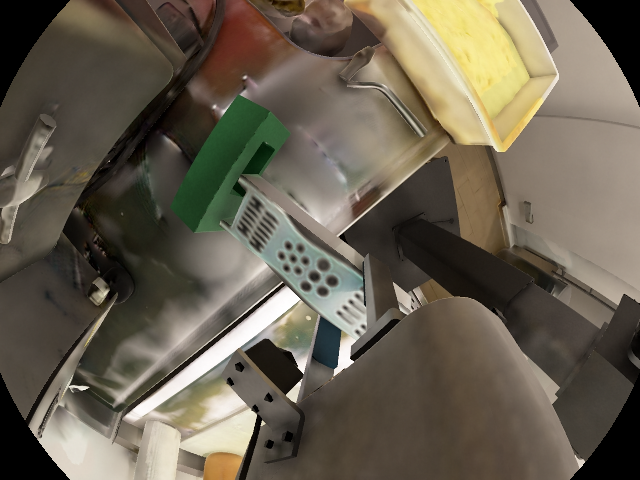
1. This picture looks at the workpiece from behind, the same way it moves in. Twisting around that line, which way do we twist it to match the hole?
Clockwise.
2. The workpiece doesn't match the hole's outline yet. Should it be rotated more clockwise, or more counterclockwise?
It should be rotated more clockwise.
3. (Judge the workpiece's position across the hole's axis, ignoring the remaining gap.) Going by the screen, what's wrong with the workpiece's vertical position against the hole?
It's low
